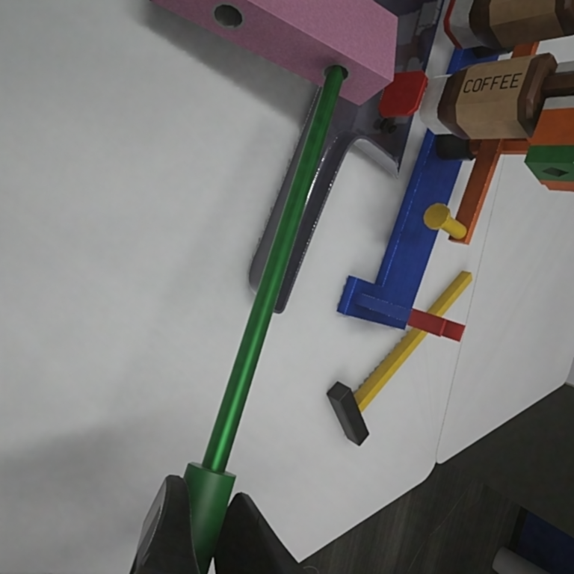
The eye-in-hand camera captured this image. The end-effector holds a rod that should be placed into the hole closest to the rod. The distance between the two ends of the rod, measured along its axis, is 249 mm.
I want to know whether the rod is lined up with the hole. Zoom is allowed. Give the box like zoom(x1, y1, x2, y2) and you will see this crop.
zoom(270, 30, 380, 140)
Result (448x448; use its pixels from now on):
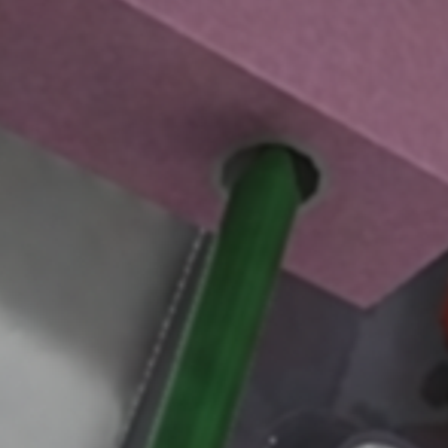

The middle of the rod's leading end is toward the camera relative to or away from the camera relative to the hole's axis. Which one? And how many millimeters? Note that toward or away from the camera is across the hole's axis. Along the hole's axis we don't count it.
Toward, 8.5 mm

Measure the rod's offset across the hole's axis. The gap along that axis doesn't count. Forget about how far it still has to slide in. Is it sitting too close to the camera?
Yes

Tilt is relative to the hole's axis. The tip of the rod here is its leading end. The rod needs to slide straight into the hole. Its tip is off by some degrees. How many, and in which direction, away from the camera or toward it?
10 degrees, away from the camera.

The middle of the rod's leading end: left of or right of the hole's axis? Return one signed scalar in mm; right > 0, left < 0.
+0.8

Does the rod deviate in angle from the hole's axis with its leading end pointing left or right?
Right

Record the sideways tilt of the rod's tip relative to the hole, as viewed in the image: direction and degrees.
Right, 9°

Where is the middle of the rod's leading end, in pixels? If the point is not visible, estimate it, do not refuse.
(278,155)

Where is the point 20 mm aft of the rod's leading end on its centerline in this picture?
(242,269)

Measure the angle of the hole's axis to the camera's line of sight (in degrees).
52°

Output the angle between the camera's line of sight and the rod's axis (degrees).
42°

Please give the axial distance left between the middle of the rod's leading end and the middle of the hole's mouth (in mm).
3.1 mm

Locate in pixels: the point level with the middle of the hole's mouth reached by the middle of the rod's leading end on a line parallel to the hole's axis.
(280,134)
